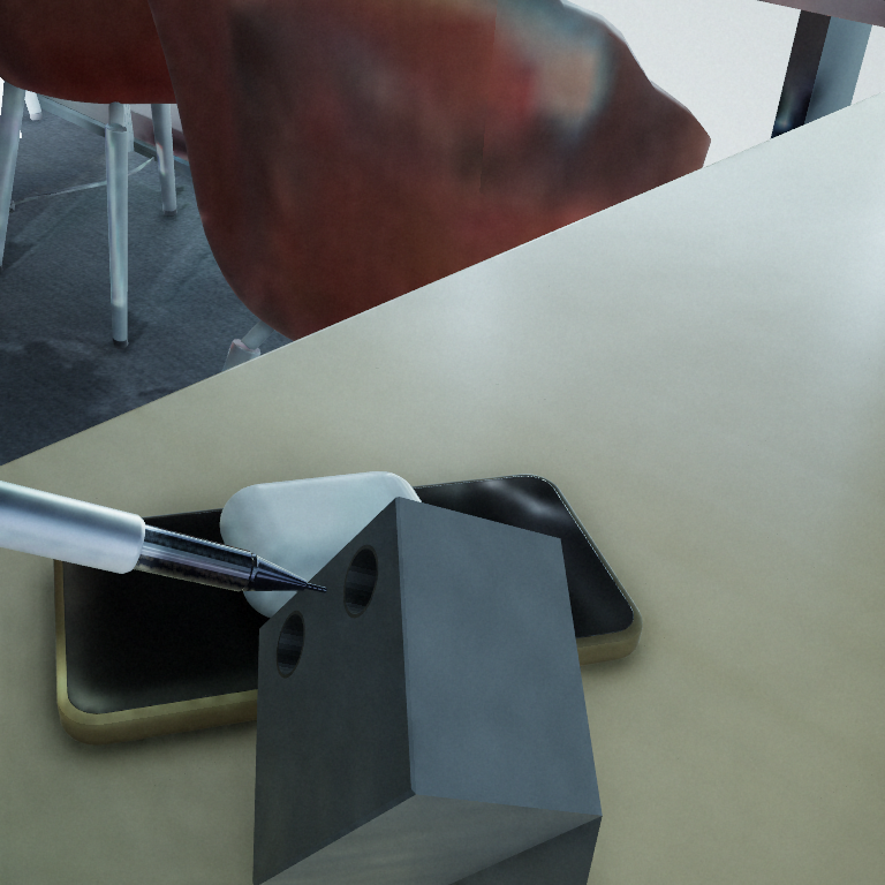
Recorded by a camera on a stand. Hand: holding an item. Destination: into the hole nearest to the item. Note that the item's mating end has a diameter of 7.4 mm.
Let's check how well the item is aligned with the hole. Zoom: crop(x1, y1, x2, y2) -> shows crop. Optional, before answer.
crop(160, 460, 440, 740)
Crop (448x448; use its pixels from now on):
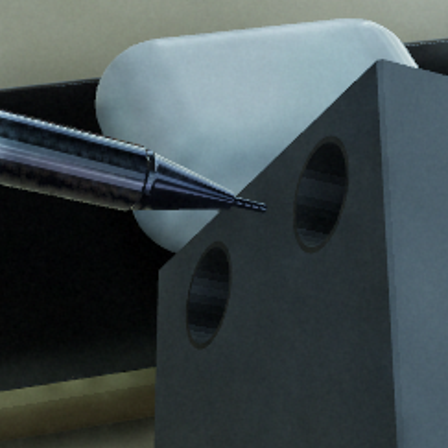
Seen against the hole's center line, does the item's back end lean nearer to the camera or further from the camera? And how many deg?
nearer, 1 deg
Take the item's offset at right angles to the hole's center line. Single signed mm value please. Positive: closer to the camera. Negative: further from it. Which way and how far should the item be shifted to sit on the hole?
8.1
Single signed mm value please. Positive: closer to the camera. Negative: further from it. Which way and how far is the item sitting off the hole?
-8.1
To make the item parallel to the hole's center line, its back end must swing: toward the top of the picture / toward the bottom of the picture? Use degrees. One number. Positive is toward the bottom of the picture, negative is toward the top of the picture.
1
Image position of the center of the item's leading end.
[264, 208]
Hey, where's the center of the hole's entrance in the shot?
[320, 194]
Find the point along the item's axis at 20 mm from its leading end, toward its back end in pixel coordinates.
[93, 168]
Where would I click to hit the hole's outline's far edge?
[298, 189]
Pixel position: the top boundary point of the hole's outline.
[331, 141]
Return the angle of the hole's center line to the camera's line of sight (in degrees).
64 deg
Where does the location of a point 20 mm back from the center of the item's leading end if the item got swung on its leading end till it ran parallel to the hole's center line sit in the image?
[91, 172]
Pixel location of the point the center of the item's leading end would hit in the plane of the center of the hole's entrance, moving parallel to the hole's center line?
[283, 212]
